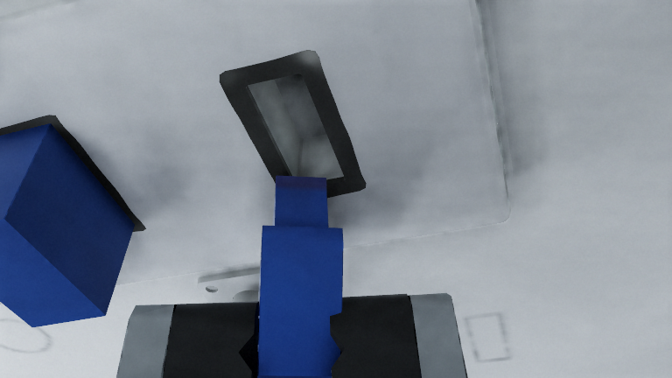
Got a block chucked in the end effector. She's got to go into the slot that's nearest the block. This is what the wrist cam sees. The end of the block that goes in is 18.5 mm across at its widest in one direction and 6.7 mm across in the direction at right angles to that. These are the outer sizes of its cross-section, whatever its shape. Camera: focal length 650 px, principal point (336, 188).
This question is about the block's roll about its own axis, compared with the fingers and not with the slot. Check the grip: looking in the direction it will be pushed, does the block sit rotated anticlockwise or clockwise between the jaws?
It sits rotated clockwise between the jaws.
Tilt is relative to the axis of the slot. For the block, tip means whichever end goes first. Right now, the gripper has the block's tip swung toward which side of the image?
Left
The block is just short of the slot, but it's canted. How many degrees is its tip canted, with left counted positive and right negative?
+4°
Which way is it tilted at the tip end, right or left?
left
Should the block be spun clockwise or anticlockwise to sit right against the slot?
anticlockwise
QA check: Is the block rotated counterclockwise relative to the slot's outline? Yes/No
No
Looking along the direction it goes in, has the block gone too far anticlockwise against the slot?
No
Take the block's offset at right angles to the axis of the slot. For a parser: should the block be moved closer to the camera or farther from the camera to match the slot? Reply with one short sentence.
It should be moved closer to the camera.
